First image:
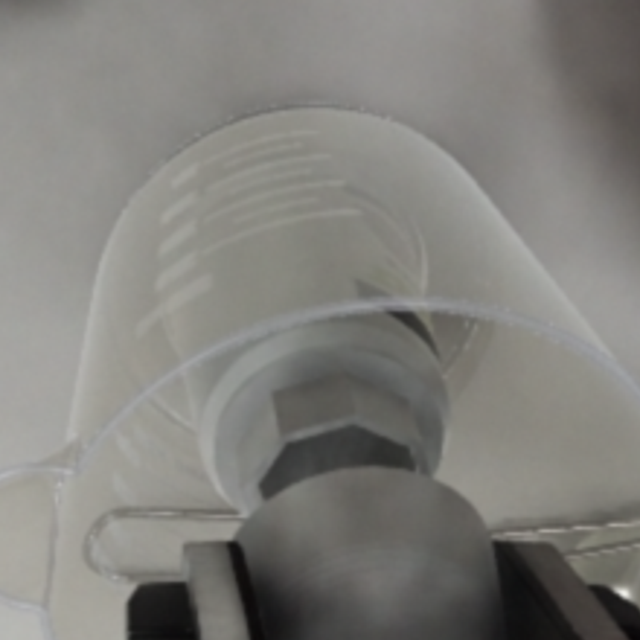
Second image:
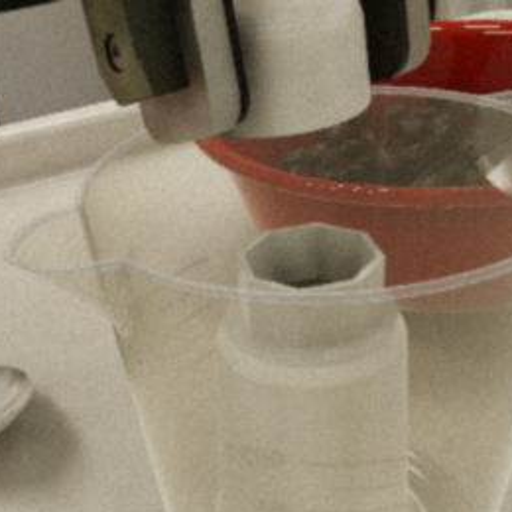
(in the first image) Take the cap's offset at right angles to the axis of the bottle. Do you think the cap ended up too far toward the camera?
Yes
